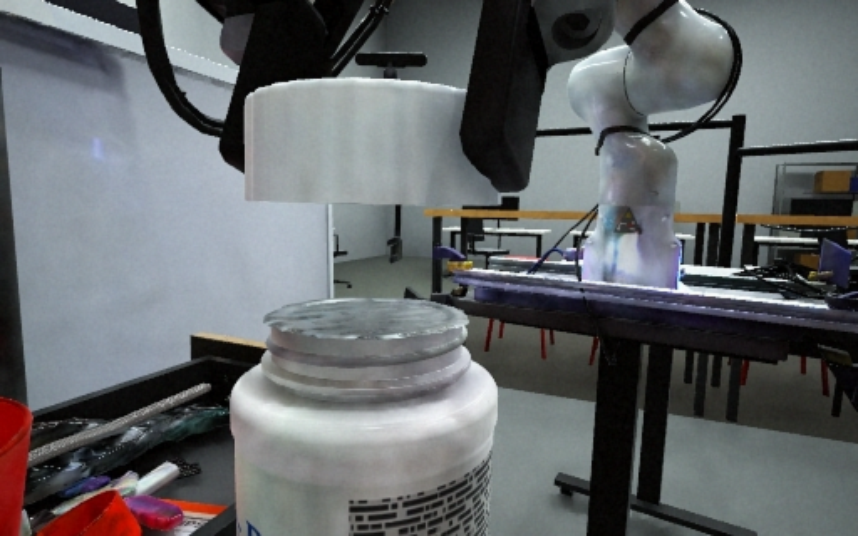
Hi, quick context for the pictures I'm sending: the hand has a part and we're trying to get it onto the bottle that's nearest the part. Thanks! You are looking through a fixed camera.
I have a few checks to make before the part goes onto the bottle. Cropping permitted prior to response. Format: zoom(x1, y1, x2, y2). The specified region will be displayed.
zoom(170, 50, 520, 400)
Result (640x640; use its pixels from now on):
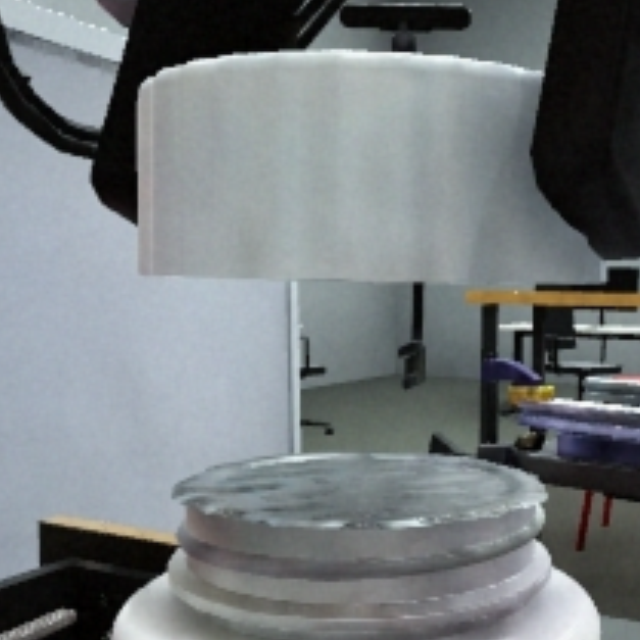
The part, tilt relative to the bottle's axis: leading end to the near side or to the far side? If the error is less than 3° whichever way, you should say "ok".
ok
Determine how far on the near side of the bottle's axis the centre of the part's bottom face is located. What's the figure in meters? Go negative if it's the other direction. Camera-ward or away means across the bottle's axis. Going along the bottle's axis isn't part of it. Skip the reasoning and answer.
-0.0049
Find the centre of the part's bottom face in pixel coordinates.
[378, 278]
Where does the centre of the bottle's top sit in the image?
[365, 477]
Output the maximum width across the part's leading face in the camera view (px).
468
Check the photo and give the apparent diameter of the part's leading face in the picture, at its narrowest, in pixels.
6
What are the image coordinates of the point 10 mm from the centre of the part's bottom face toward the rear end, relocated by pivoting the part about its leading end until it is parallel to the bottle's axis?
[379, 188]
